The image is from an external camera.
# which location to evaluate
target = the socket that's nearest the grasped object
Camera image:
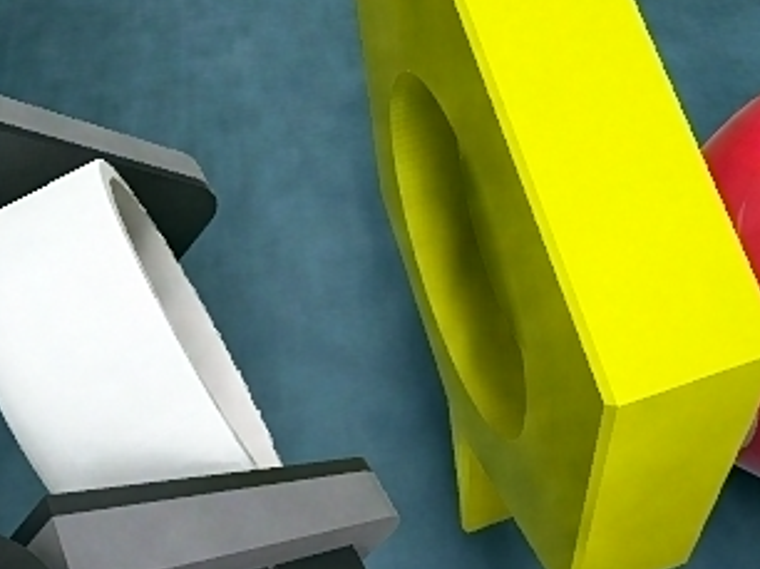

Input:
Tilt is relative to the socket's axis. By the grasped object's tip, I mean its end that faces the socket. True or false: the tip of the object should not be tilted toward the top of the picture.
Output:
True
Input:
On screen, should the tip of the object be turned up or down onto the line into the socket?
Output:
down
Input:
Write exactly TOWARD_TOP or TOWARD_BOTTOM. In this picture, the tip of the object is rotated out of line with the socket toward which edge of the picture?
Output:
TOWARD_TOP
